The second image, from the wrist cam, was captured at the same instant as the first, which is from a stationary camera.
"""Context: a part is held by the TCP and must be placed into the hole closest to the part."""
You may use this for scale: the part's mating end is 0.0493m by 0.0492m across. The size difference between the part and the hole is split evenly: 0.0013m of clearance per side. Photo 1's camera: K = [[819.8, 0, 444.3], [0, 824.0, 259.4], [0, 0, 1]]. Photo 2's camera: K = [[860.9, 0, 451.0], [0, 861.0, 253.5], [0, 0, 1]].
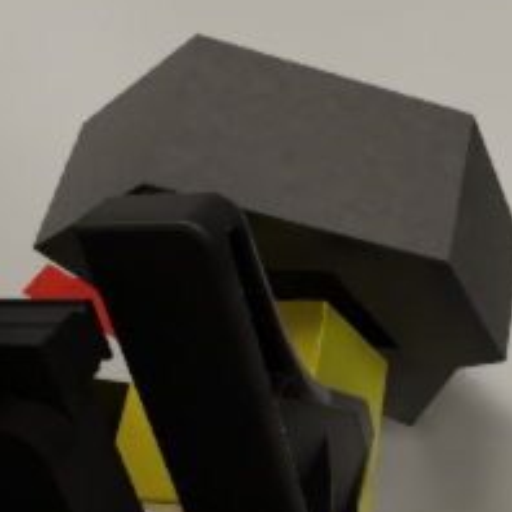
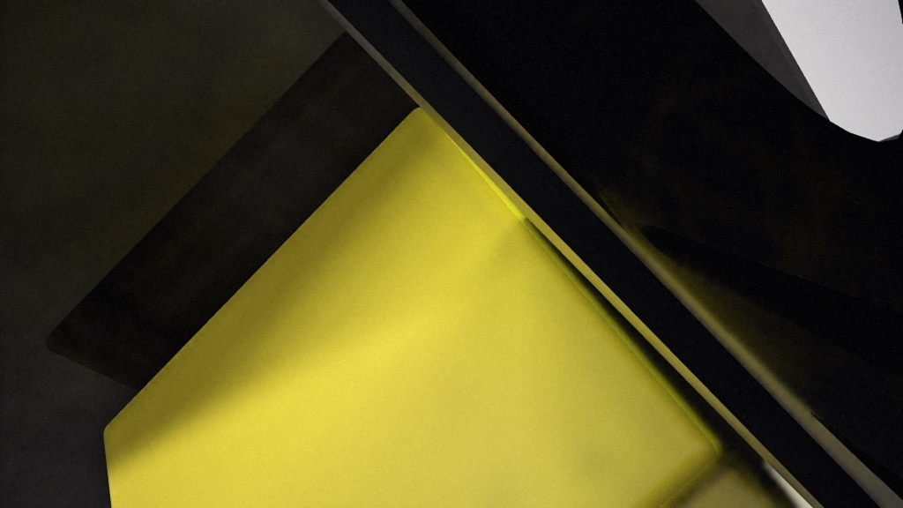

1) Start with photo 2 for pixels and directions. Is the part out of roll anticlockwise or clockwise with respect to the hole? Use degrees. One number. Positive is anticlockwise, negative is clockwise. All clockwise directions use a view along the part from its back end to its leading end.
-1
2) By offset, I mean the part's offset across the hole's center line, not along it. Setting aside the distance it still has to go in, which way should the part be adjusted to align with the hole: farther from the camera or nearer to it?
Nearer
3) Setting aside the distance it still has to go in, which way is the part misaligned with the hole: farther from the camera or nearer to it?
Farther
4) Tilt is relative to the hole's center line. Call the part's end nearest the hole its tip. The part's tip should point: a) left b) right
b
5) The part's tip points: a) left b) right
a
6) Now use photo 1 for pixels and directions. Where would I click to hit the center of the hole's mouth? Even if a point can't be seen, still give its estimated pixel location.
(280, 309)
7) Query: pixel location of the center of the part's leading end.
(276, 332)
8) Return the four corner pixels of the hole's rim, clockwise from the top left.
(143, 264), (332, 271), (400, 349), (240, 338)
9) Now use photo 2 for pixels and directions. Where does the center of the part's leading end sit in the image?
(399, 362)
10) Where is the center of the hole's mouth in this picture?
(371, 295)
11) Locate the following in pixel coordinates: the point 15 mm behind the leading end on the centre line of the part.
(446, 449)
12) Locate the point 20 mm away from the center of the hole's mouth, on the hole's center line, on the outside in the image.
(422, 415)
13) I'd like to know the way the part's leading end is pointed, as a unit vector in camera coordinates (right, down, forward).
[-0.38, -0.54, 0.75]
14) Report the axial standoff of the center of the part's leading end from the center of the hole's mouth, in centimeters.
0.38
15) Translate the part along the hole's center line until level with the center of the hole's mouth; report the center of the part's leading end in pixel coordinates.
(391, 342)
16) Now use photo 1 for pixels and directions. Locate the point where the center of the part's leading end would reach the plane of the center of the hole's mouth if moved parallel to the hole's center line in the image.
(280, 319)
